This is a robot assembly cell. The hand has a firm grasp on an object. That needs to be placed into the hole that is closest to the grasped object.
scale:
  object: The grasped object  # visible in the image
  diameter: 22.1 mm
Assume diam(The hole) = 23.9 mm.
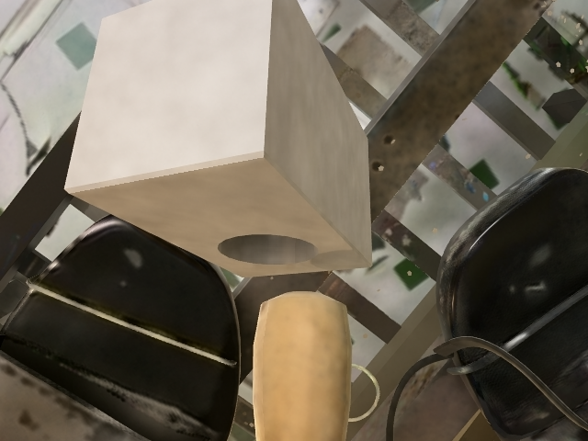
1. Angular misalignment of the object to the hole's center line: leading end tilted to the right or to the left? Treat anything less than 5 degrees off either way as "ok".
ok
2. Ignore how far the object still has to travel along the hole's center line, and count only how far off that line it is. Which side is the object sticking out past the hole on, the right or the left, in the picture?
right
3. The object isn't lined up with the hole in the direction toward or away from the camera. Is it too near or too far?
Too far
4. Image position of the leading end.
(303, 295)
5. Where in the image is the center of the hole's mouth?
(268, 251)
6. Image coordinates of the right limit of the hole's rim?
(318, 252)
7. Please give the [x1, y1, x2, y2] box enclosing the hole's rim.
[217, 234, 318, 264]
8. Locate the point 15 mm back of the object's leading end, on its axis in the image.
(302, 362)
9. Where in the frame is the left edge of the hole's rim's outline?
(217, 249)
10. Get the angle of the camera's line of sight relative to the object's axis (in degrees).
78.1 degrees
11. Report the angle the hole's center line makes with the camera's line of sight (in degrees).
72.9 degrees
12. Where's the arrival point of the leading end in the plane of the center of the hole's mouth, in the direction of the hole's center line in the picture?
(304, 255)
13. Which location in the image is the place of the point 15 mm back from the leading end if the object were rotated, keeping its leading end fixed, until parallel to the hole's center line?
(302, 362)
